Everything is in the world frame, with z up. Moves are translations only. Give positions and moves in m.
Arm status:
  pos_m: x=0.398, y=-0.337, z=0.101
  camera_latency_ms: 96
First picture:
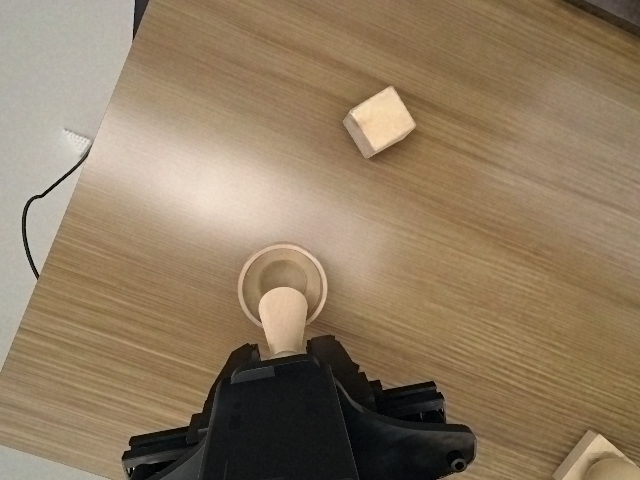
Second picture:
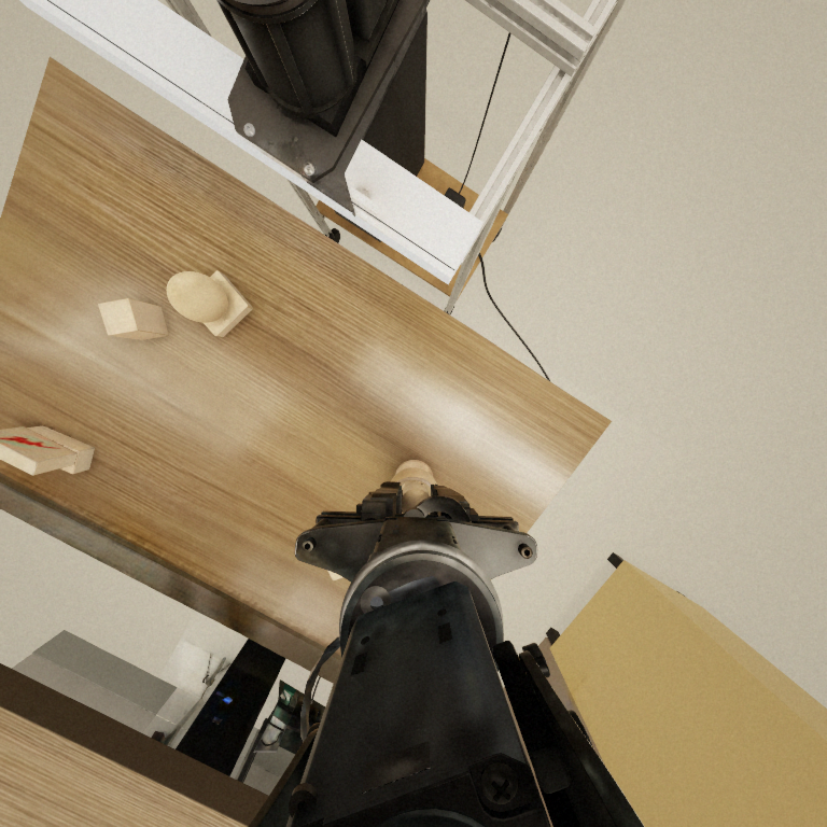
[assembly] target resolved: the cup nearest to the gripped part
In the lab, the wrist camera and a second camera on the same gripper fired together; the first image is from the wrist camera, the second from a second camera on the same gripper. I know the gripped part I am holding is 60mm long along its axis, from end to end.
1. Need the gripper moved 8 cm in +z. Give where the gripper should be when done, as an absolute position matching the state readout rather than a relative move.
x=0.398, y=-0.337, z=0.181
